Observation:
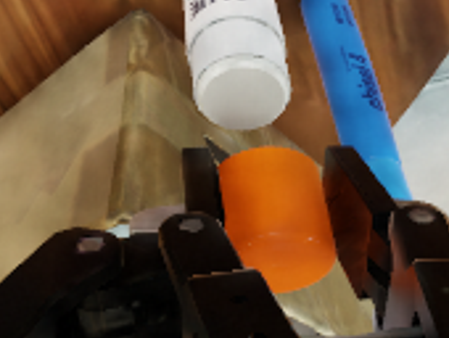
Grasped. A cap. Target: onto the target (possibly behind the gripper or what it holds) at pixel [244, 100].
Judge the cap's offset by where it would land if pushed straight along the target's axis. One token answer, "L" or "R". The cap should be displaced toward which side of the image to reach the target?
L
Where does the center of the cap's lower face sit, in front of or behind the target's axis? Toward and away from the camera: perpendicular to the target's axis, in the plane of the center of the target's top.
behind
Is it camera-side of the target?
No.
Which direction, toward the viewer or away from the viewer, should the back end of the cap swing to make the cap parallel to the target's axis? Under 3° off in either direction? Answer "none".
toward
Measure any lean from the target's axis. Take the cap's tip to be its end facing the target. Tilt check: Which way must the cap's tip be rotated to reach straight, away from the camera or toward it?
The tip must be rotated 7° away from the camera.
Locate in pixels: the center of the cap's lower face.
(264, 180)
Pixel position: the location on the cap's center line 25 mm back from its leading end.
(276, 268)
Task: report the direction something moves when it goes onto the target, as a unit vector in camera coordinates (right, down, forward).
[0.02, -0.67, 0.74]
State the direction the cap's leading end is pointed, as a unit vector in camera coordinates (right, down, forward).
[-0.01, -0.75, 0.66]
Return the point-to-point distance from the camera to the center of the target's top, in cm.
17.2 cm
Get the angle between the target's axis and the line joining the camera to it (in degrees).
40°
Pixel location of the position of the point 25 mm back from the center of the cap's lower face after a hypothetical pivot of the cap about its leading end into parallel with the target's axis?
(274, 261)
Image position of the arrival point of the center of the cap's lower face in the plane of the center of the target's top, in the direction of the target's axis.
(258, 140)
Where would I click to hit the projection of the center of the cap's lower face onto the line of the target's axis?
(249, 139)
